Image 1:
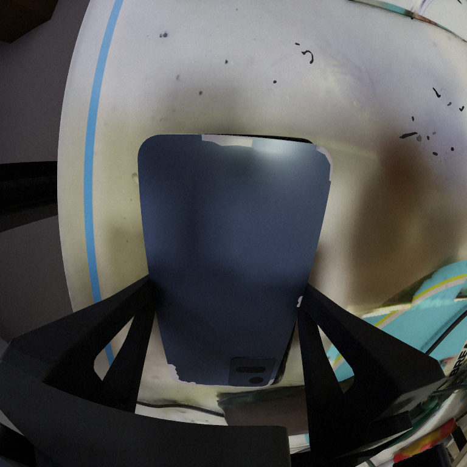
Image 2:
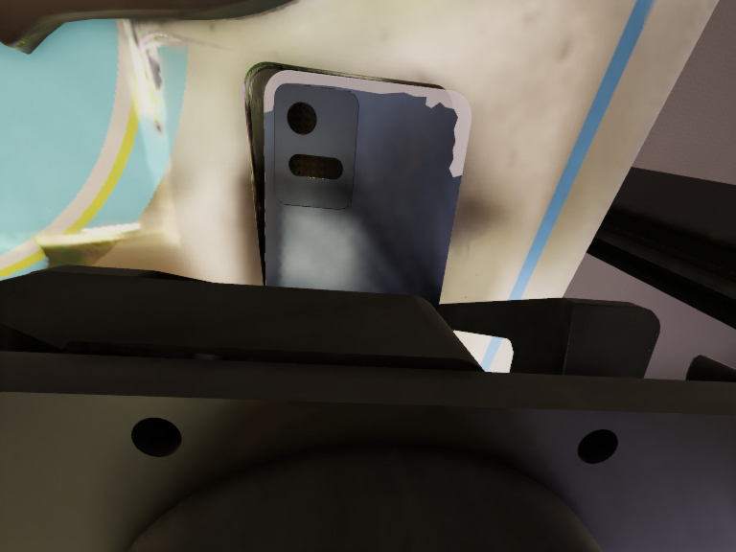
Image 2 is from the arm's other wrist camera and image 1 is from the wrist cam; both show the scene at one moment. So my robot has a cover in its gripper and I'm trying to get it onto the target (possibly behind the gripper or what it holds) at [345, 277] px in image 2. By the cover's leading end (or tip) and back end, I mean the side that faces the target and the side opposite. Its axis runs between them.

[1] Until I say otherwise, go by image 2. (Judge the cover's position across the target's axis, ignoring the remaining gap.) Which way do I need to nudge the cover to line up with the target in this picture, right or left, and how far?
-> Left, 0.9 mm
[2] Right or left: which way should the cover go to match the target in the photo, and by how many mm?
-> Left, 0.9 mm
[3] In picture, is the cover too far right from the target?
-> Yes
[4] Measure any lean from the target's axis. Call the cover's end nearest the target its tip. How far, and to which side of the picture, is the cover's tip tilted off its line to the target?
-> 5° to the right
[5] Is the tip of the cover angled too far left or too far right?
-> Too far right
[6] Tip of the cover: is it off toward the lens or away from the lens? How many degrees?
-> Away from the lens, 13°
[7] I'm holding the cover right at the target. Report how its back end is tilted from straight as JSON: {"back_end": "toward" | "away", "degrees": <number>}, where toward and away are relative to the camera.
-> {"back_end": "toward", "degrees": 13}
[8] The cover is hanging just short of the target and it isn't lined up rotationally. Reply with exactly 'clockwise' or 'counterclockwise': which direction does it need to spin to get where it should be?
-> counterclockwise
